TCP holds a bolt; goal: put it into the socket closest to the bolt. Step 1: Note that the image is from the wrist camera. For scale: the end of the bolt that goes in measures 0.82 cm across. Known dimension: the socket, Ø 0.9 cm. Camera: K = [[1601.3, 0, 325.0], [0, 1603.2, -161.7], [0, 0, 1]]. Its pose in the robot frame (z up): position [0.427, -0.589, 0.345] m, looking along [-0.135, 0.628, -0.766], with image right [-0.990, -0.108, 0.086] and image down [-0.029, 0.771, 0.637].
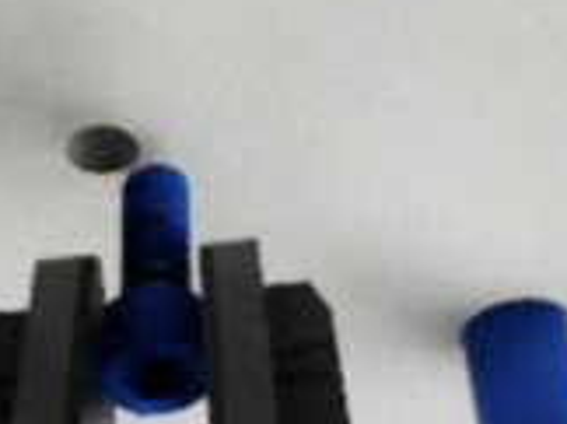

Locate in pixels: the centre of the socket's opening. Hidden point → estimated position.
(102, 150)
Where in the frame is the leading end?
(154, 187)
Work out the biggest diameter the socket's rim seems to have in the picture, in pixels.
73 px
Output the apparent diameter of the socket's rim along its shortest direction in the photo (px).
47 px
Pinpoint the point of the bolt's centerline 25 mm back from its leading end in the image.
(156, 355)
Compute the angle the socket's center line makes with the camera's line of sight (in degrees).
50.5°
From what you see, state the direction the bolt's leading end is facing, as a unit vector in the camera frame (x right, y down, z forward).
[-0.10, -0.56, 0.82]
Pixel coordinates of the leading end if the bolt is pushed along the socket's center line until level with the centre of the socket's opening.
(154, 159)
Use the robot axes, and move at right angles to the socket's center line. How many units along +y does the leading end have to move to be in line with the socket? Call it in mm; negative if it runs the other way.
-1.6
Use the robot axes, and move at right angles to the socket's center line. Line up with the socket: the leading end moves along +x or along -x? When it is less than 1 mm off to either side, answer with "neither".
+x
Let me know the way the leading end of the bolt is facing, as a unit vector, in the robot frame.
[0.00, 0.09, -1.00]
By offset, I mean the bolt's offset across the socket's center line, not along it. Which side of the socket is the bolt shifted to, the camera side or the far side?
The far side, 1.8 mm.
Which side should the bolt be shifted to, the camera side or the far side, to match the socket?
The camera side, 1.8 mm.
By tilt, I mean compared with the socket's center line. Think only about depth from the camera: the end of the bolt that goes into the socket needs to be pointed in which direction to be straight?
Toward the camera
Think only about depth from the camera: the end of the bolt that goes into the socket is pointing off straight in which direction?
Away from the camera
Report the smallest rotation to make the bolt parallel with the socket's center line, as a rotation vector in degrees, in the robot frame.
[-5, 0, 0]
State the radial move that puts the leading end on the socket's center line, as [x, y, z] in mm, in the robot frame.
[6.6, -1.6, 0.0]
